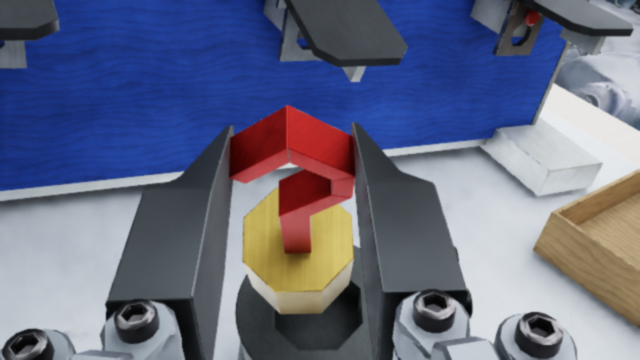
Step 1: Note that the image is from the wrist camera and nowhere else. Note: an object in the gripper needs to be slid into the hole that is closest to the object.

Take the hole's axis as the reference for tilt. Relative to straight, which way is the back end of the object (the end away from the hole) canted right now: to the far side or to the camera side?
Camera side
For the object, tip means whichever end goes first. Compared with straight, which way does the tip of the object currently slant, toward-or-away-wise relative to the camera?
Away from the camera
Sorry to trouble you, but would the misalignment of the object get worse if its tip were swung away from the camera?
Yes
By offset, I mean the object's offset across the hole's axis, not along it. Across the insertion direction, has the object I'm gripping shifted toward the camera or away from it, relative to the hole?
It has shifted away from the camera.
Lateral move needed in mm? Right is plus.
6 mm
